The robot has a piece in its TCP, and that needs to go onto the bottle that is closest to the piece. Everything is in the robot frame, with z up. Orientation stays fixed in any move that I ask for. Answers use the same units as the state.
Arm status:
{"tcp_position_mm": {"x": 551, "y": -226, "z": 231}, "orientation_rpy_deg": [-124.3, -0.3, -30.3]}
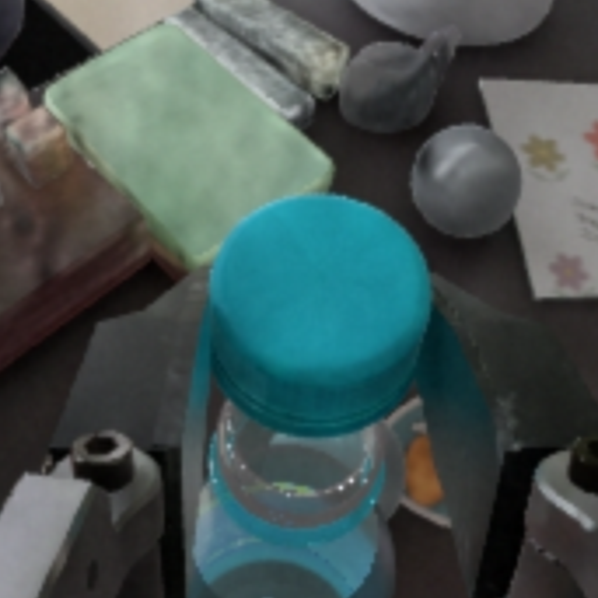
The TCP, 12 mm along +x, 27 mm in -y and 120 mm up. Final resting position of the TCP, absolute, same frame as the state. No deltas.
{"x": 563, "y": -253, "z": 351}
